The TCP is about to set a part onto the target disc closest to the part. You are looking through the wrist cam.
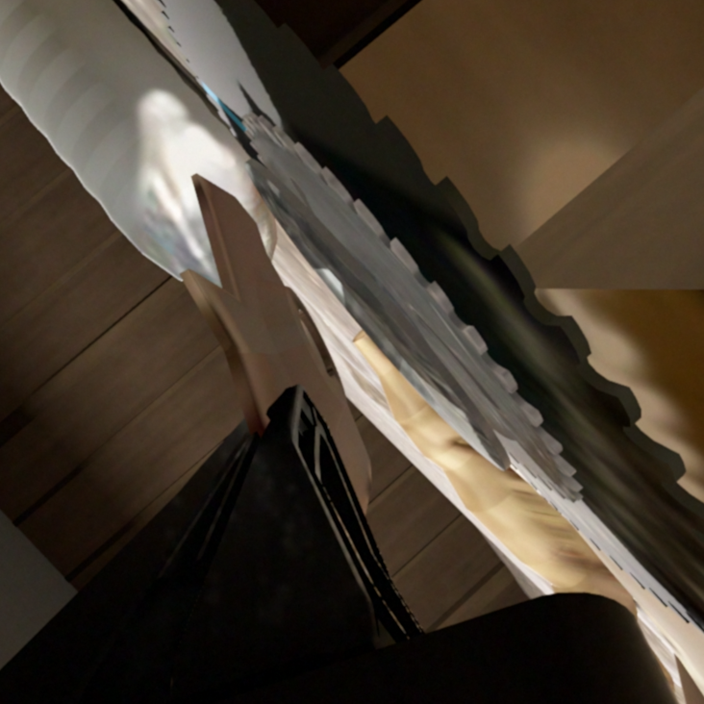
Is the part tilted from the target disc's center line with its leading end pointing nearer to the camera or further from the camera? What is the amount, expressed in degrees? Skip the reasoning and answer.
Nearer, 6°

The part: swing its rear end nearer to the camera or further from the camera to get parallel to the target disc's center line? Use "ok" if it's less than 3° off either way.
Nearer

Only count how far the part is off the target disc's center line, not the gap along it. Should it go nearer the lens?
Yes

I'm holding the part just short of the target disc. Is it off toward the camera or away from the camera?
It's off away from the camera.
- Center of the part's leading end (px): (316, 343)
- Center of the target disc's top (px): (368, 330)
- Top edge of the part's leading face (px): (285, 282)
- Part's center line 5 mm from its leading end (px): (301, 351)
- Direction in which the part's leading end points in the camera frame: [0.88, -0.46, -0.09]
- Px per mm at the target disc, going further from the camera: 0.2
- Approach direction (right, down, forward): [0.76, -0.65, 0.06]
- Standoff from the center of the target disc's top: 12.9 mm
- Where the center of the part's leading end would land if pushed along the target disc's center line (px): (349, 315)
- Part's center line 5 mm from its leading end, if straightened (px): (303, 355)
